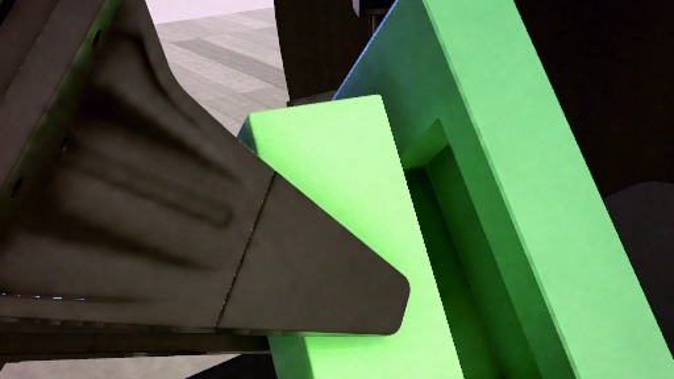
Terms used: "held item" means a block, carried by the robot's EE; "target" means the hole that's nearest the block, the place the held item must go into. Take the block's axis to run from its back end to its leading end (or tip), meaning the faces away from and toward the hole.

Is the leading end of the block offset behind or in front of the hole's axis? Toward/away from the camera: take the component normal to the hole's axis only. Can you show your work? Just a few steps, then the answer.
Leading end at x=394, y=247, hole at x=457, y=277
Gap along the axis ≈ 15.7 mm
Pushed straight in, it lands at x=455, y=230
Its miss has a component of 12.2 px toward the viewer
Scale that way ≈ 2.29 px/mm
Offset = 12.2 / 2.29 = 5.3 mm
So: in front

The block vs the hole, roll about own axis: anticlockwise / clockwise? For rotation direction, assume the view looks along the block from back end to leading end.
clockwise

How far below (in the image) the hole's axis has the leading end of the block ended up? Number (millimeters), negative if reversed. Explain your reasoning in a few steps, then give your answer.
Leading end at x=394, y=247, hole at x=457, y=277
Gap along the axis ≈ 15.7 mm
Pushed straight in, it lands at x=455, y=230
Its miss has a component of 45.0 px toward the top of the picture
Scale that way ≈ 4.47 px/mm
Offset = 45.0 / 4.47 = 10.1 mm
So: -10.1

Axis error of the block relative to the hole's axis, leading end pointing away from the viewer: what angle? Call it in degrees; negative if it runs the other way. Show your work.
Leading end at x=394, y=247
10 mm back along its center line: x=352, y=256
If it were straight, that would be at x=353, y=258
The difference has a component of 0.5 px away from the viewer
At about 1.86 px/mm, that's 0.5 / 1.86 = 0.3 mm
Its back end leans asin(0.3 / 10) = 2° that way, so its leading end points toward the viewer
So: -2

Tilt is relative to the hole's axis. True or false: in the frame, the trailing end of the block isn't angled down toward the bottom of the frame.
True

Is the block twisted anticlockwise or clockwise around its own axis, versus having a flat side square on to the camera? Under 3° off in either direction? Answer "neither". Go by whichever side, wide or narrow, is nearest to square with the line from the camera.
anticlockwise

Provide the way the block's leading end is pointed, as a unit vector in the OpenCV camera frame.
[0.92, -0.18, 0.36]

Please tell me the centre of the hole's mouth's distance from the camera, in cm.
16.7 cm

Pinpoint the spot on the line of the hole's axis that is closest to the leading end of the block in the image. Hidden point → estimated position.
x=397, y=294
